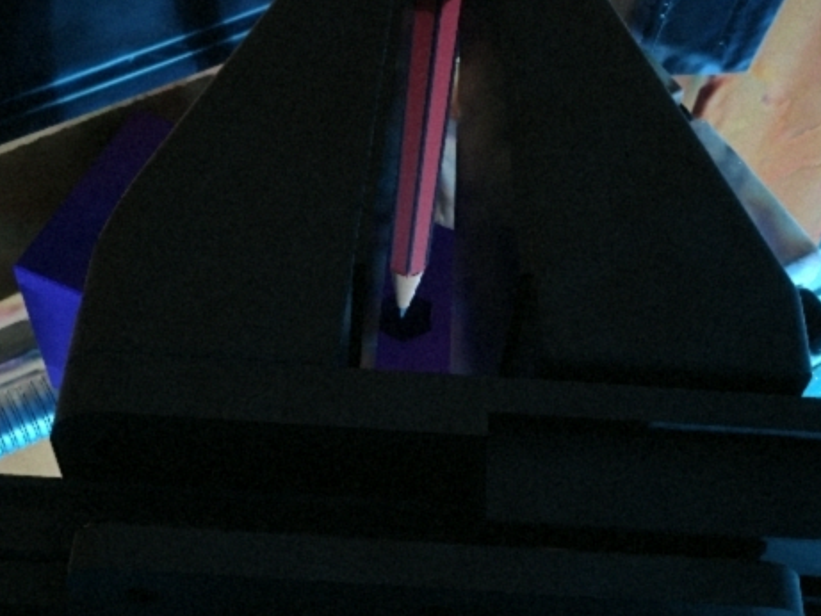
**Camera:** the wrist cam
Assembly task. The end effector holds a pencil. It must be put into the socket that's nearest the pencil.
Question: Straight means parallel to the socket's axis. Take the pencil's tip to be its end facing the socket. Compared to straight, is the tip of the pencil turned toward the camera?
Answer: No

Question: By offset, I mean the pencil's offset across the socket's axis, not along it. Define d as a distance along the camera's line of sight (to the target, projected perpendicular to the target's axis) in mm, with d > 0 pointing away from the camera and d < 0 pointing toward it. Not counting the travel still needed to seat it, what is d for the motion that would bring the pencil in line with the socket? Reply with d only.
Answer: 0.8
